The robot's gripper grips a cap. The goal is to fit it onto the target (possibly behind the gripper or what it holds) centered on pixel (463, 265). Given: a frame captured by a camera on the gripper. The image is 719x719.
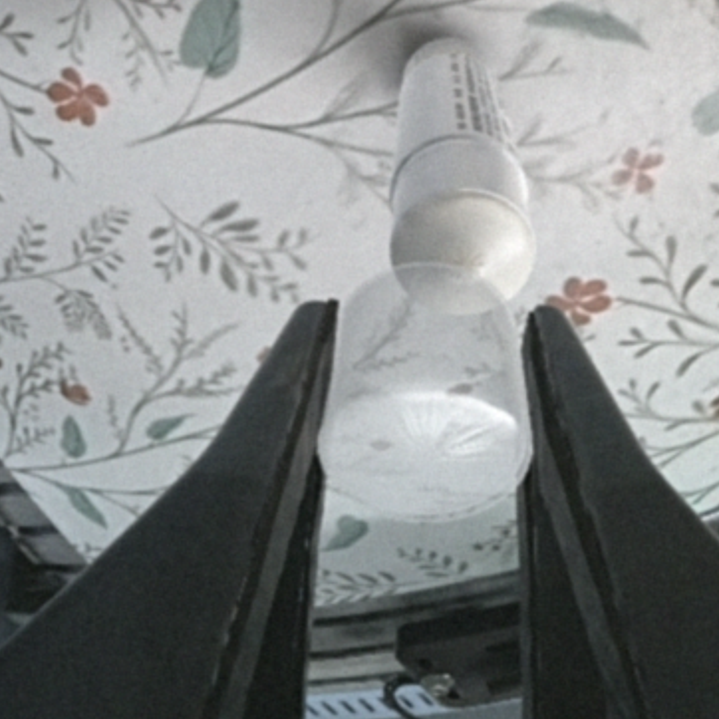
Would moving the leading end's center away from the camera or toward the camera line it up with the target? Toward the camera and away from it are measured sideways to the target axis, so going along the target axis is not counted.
toward
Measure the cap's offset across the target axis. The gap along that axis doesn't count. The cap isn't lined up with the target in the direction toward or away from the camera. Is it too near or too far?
Too far
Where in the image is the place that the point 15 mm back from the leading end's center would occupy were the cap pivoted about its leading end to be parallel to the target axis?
[426, 406]
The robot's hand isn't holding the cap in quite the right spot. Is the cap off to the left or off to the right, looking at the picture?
It's off to the left.
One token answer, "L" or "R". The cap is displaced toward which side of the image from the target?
L
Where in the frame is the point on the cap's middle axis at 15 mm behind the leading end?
[425, 404]
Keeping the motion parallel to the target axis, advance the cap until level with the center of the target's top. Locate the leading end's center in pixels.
[426, 290]
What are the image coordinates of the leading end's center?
[426, 337]
